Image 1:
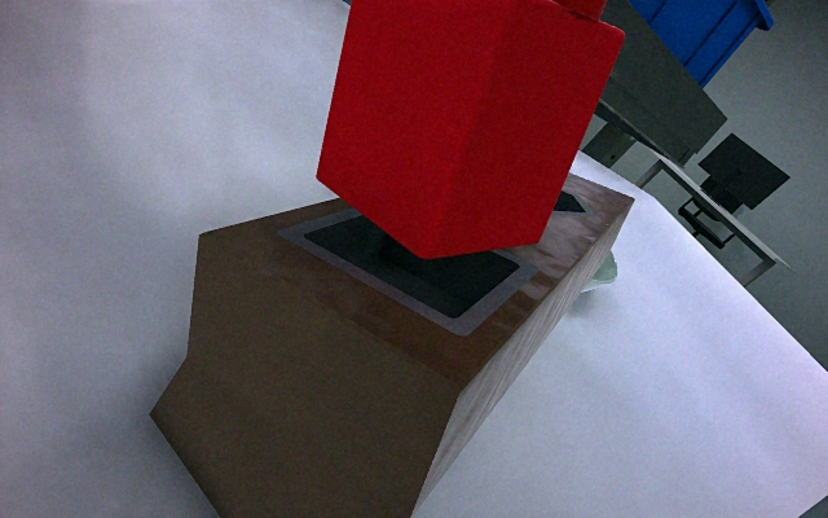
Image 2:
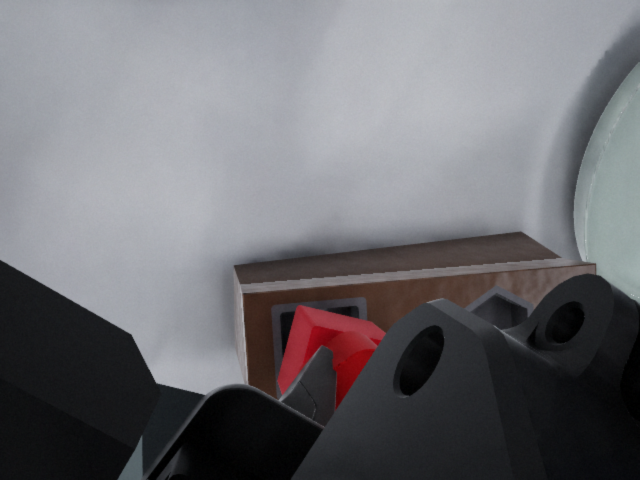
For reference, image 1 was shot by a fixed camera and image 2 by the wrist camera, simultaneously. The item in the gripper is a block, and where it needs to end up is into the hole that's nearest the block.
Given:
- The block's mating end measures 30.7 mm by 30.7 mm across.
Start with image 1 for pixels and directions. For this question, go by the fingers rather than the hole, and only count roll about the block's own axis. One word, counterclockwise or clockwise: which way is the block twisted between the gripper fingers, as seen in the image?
counterclockwise
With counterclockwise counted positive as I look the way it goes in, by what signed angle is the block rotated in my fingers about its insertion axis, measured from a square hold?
18°
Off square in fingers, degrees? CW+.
-18°
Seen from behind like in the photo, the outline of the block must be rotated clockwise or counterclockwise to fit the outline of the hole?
counterclockwise
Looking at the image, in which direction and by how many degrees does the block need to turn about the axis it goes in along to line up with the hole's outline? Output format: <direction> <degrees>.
counterclockwise 18
